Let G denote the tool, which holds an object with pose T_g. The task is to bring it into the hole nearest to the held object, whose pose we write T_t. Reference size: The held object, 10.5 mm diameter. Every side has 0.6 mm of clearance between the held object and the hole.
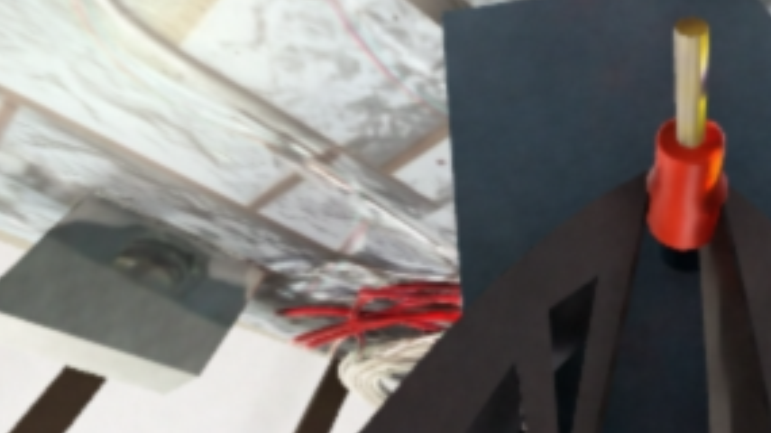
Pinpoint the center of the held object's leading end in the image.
[684, 218]
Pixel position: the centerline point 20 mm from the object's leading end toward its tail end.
[692, 117]
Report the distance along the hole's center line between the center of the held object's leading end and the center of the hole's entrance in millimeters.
21 mm
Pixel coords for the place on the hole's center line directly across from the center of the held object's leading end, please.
[691, 165]
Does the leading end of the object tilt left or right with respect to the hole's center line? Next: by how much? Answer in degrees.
1° left
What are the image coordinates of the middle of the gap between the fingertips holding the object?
[688, 167]
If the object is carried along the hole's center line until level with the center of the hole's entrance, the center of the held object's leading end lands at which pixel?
[681, 293]
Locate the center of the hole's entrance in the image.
[688, 243]
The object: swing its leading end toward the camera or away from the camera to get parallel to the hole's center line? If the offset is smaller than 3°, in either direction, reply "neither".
neither
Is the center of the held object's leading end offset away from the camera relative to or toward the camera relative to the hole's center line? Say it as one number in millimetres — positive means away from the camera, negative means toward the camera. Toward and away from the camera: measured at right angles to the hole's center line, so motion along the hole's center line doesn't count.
-10
